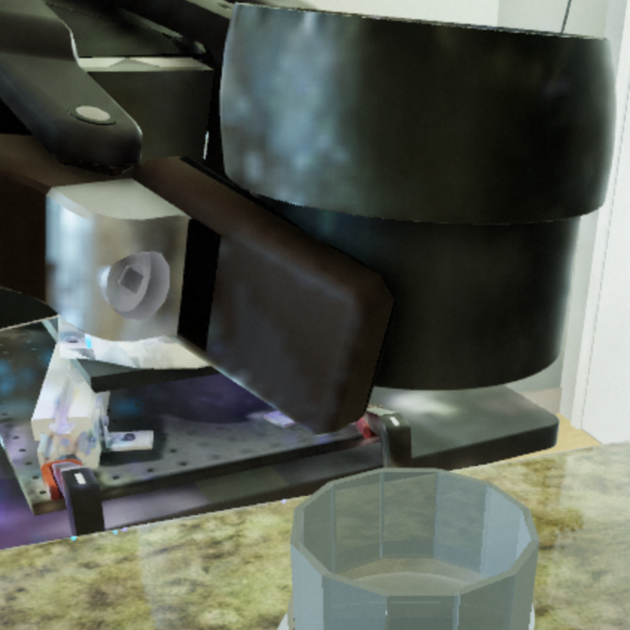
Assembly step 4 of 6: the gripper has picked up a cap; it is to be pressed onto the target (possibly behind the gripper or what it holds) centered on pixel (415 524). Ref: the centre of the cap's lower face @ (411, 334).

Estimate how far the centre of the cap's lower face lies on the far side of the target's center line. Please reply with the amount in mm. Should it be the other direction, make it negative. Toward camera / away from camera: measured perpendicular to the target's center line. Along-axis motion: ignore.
8

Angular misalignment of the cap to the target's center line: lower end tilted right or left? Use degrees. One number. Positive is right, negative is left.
-0.7
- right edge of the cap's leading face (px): (560, 343)
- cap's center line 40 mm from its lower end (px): (424, 40)
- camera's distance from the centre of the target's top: 14.2 cm
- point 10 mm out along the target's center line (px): (417, 471)

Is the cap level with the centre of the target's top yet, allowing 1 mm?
no
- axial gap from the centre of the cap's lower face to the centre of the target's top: 30 mm
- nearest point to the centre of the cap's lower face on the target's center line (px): (422, 351)
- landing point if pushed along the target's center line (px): (406, 501)
